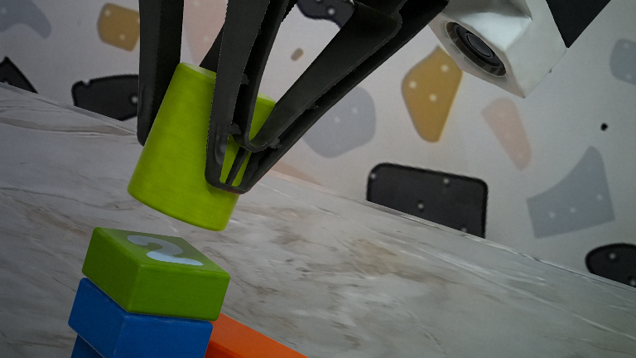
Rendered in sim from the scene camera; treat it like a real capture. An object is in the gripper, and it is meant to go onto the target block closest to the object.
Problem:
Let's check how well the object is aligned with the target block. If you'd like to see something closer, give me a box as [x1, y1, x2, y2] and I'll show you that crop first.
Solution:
[0, 30, 280, 310]
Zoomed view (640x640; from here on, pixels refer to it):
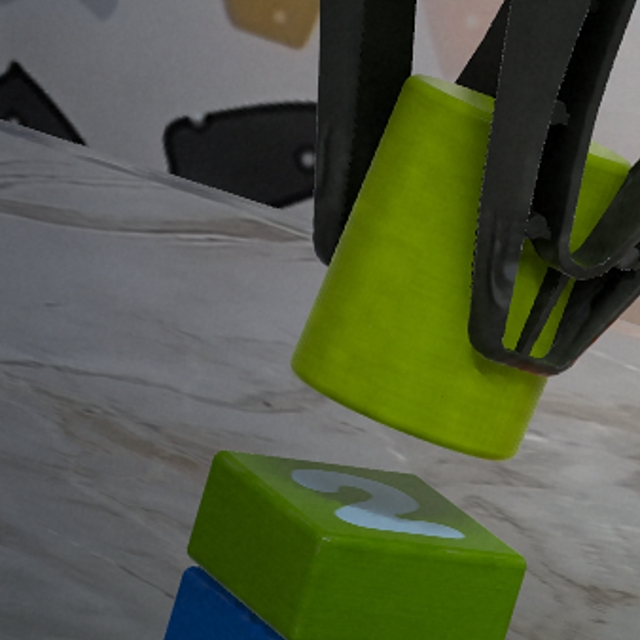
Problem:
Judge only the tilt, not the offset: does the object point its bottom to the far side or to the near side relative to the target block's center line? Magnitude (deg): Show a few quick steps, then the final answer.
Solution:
If it were straight, the object would be seen about 76° from end-on
It's seen about 82° from end-on
Its top leans 82 - 76 = 6° to the far side, so its bottom points to the near side
Final answer: Near side, 6°
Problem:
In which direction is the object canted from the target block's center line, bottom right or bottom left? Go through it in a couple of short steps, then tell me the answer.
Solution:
Bottom at [400, 415]
20 mm back along its center line: [465, 257]
If it were straight, that would be at [448, 254]
The difference has a component of 17.7 px right
At about 8.67 px/mm, that's 17.7 / 8.67 = 2.0 mm
Its top leans asin(2.0 / 20) = 6° that way, so its bottom points left
Final answer: Left
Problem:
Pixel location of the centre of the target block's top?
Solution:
[372, 502]
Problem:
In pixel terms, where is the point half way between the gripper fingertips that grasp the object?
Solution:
[438, 321]
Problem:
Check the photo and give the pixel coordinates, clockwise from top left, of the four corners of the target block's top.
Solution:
[210, 445], [417, 471], [534, 559], [323, 535]
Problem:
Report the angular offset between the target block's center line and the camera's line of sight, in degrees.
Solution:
75°
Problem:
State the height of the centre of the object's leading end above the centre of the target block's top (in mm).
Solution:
10.9 mm
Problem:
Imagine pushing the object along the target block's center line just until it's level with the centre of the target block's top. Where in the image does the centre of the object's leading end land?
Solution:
[374, 502]
